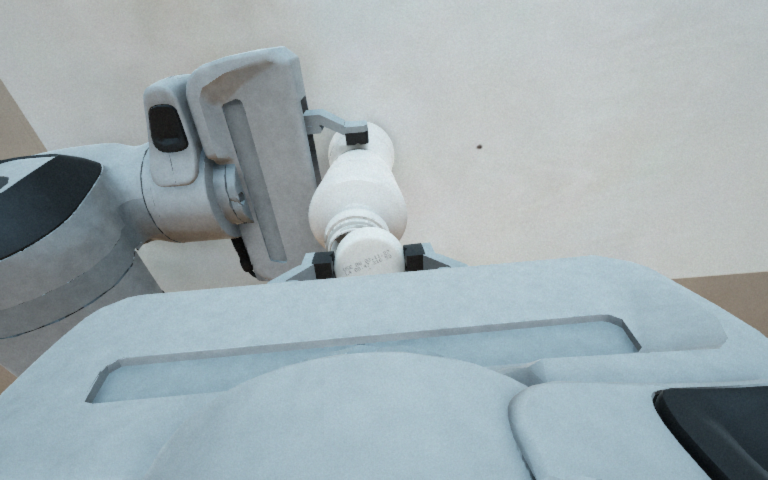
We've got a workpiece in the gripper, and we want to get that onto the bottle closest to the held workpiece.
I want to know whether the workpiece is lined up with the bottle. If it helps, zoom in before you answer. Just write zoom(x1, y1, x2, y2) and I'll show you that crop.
zoom(290, 160, 440, 310)
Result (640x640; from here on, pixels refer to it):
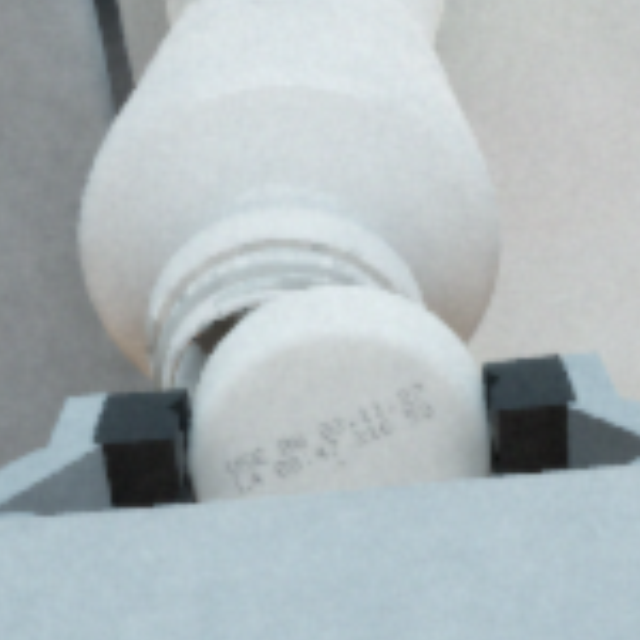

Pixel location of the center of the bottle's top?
(284, 400)

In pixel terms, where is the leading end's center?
(341, 422)

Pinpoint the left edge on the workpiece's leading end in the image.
(193, 419)

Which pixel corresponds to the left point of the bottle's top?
(159, 397)

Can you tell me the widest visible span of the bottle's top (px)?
246 px

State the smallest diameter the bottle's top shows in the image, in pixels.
199 px

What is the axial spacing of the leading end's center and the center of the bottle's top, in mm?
6.0 mm

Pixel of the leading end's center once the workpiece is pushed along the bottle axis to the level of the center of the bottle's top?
(340, 395)

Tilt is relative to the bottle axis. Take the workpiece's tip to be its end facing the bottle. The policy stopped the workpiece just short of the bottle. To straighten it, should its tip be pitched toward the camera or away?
Its tip should be pitched toward the camera.

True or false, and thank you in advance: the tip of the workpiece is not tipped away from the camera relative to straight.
False

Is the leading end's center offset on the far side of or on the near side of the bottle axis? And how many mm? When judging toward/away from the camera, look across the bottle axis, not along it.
near side, 0.9 mm

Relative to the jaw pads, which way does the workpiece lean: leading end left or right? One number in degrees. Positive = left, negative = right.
-0.1

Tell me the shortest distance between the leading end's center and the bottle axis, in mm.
7.6 mm

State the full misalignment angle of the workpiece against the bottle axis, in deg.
11.4 degrees
